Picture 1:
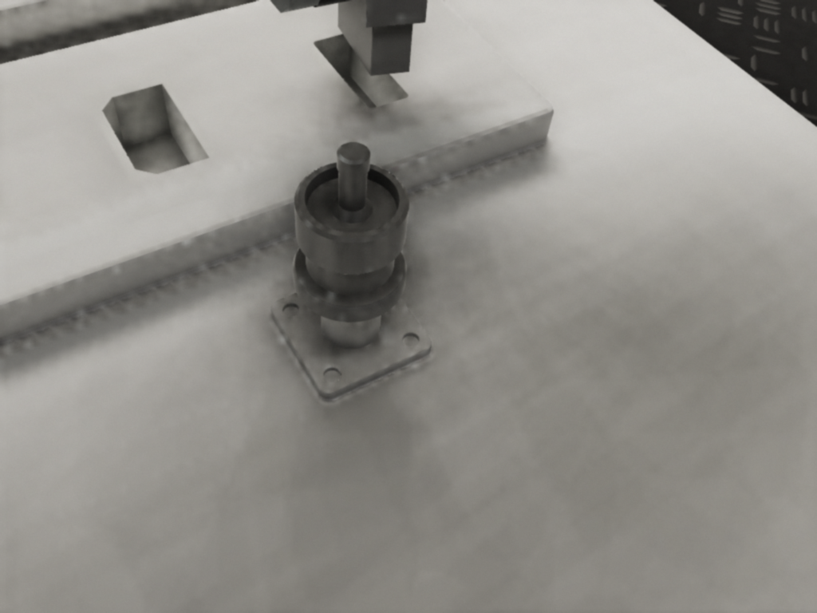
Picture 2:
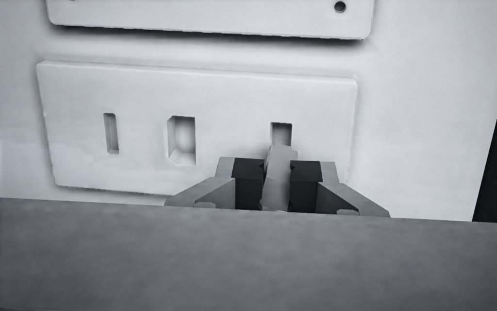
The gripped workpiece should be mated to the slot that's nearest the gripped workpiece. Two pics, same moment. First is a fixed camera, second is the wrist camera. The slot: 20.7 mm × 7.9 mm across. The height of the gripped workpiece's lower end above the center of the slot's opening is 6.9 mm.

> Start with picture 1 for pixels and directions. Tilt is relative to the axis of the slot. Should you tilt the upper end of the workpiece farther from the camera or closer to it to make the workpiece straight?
closer
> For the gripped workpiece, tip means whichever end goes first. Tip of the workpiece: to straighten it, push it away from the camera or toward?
Away
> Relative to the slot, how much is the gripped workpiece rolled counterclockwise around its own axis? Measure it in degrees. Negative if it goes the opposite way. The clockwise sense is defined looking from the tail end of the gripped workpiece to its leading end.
-12
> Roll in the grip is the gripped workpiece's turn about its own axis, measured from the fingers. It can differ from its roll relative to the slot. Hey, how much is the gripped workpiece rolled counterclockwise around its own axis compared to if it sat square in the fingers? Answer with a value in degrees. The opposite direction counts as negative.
-12
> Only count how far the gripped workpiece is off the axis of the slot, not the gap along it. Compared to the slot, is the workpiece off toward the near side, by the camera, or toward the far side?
Toward the near side, 4.0 mm.
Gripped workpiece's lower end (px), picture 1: (372, 48)
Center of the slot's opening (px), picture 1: (359, 68)
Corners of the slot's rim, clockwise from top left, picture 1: (312, 41), (351, 31), (409, 96), (368, 108)
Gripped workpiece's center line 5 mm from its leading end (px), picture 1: (373, 18)
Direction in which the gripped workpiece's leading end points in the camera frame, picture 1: [-0.07, 0.73, 0.68]
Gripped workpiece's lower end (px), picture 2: (276, 168)
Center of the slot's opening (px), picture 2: (279, 149)
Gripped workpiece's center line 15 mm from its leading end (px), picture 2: (276, 182)
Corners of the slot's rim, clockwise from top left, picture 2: (270, 122), (292, 123), (289, 175), (268, 173)
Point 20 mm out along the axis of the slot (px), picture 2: (274, 173)
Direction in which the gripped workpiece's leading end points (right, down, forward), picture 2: [0.06, -0.30, 0.95]
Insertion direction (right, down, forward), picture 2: [0.14, -0.42, 0.90]
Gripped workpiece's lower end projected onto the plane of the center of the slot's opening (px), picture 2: (278, 159)
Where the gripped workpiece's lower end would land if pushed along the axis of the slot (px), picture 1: (370, 83)
